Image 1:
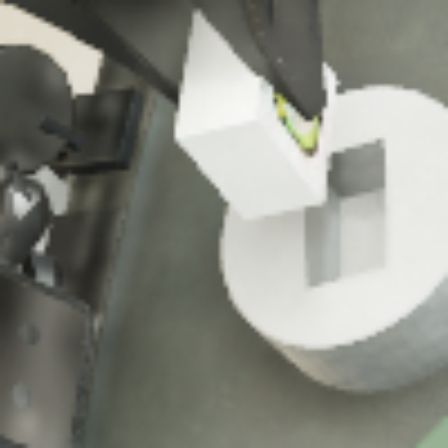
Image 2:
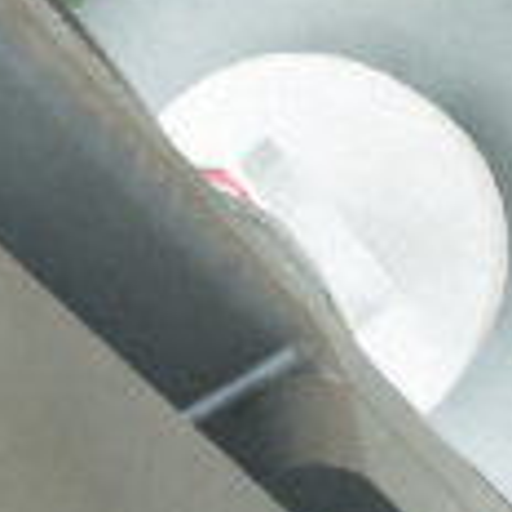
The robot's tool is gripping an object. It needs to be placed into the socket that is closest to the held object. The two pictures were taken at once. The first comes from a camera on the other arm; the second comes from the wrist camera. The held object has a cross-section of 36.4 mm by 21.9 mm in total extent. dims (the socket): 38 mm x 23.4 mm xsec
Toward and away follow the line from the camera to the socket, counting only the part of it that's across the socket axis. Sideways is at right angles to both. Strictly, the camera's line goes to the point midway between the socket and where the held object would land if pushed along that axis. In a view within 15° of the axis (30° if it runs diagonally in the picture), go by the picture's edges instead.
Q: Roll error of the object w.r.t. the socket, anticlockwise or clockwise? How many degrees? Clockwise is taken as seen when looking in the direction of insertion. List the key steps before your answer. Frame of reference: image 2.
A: Across its leading end, its midline runs from [163, 172] to [303, 365]
Matched to the socket, that would run from [157, 177] to [309, 360]
So it's rolled about 4° clockwise
Final answer: Clockwise, 4°
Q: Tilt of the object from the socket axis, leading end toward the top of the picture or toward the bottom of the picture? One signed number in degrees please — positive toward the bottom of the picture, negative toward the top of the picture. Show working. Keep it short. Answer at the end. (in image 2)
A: Leading end at [231, 266]
10 mm back along its center line: [209, 275]
If it were straight, that would be at [207, 271]
The difference has a component of 4.5 px toward the bottom of the picture
At about 7.03 px/mm, that's 4.5 / 7.03 = 0.6 mm
Its tail end leans asin(0.6 / 10) = 3° that way, so its leading end points toward the top of the picture
Final answer: -3
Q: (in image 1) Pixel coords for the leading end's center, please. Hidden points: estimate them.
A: [291, 149]
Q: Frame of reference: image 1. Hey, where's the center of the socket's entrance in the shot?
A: [345, 212]
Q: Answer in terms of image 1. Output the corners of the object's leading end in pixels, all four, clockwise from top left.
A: [261, 97], [337, 79], [324, 205], [246, 222]
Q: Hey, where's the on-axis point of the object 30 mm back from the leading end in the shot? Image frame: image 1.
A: [237, 78]
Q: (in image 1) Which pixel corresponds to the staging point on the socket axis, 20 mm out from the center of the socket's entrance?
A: [311, 174]
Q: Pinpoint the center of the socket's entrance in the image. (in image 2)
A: [287, 252]
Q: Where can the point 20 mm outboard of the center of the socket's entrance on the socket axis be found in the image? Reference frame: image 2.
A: [252, 259]
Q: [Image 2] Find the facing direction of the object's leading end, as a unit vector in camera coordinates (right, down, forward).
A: [0.35, -0.01, 0.94]
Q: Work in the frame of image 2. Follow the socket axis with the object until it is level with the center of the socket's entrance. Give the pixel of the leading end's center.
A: [289, 255]
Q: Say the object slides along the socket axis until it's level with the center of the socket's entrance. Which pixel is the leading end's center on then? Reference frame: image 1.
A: [345, 210]
